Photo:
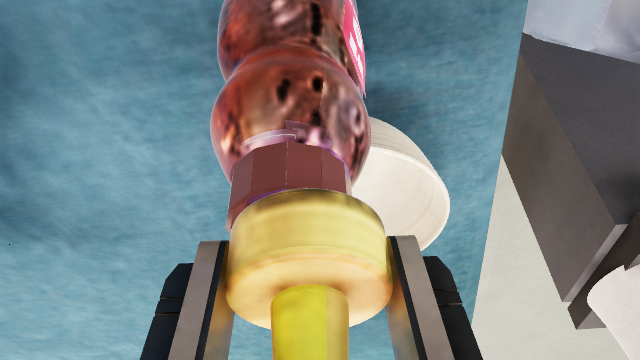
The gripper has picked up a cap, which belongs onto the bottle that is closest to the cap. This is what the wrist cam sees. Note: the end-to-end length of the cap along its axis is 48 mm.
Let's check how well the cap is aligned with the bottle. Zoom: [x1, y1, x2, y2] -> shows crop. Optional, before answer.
[160, 30, 490, 360]
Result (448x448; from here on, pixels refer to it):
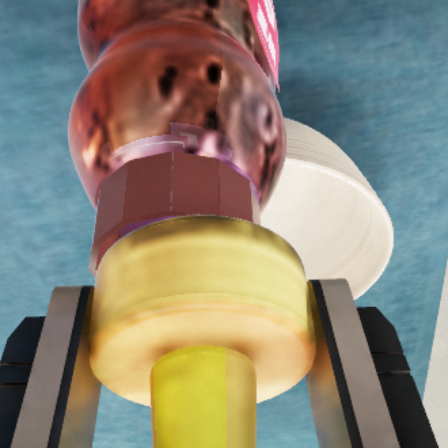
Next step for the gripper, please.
Move the cap 5 mm to the left. Then guide it straight on.
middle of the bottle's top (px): (176, 267)
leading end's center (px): (201, 277)
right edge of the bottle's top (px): (263, 267)
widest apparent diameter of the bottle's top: 174 px
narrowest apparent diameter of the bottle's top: 101 px
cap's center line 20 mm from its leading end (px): (203, 371)
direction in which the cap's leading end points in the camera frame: [-0.04, -0.74, 0.67]
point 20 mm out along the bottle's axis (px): (175, 359)
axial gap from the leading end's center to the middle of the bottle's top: 3 mm
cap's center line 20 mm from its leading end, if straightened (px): (202, 371)
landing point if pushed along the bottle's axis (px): (200, 267)
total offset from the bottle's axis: 5 mm
